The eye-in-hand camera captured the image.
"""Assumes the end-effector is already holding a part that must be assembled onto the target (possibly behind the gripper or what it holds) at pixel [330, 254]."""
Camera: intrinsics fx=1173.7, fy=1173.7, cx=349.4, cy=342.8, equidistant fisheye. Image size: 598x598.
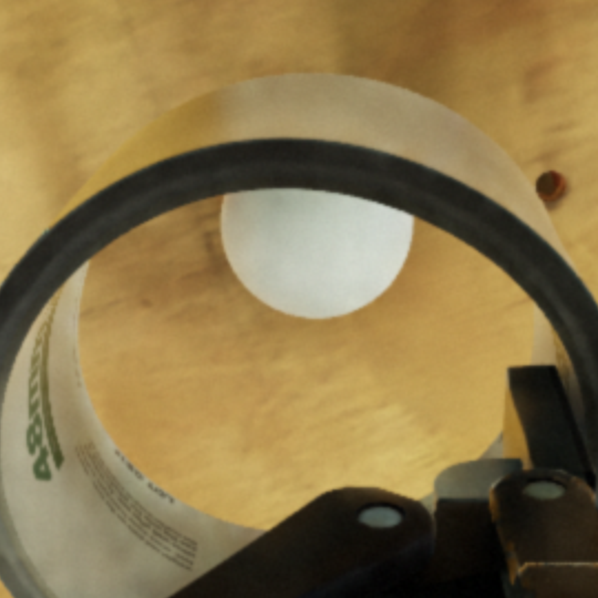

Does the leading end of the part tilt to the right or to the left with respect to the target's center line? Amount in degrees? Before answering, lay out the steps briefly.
Leading end at [300, 333]
30 mm back along its center line: [288, 410]
If it were straight, that would be at [325, 416]
The difference has a component of 32.4 px to the left
At about 6.84 px/mm, that's 32.4 / 6.84 = 4.7 mm
Its rear end leans asin(4.7 / 30) = 9° that way, so its leading end points to the right
Final answer: right, 9 degrees

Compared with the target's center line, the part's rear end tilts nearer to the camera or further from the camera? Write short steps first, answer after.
Leading end at [300, 333]
30 mm back along its center line: [288, 410]
If it were straight, that would be at [325, 416]
The difference has a component of 17.1 px nearer to the camera
At about 6.0 px/mm, that's 17.1 / 6.0 = 2.8 mm
Its rear end leans asin(2.8 / 30) = 5° that way, so its leading end points further from the camera
Final answer: nearer

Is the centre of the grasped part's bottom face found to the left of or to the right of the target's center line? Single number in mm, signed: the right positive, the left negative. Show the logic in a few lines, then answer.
Leading end at [300, 333], target at [330, 254]
Gap along the axis ≈ 29.4 mm
Pushed straight on, it lands at [281, 271]
Its miss has a component of 52.4 px to the left
Scale that way ≈ 5.21 px/mm
Offset = 52.4 / 5.21 = 10.1 mm
Final answer: -10.1

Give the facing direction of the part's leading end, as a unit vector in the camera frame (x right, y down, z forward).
[0.02, -0.38, 0.92]

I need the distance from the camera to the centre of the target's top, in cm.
22.6 cm

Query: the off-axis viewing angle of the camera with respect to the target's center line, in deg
22 degrees
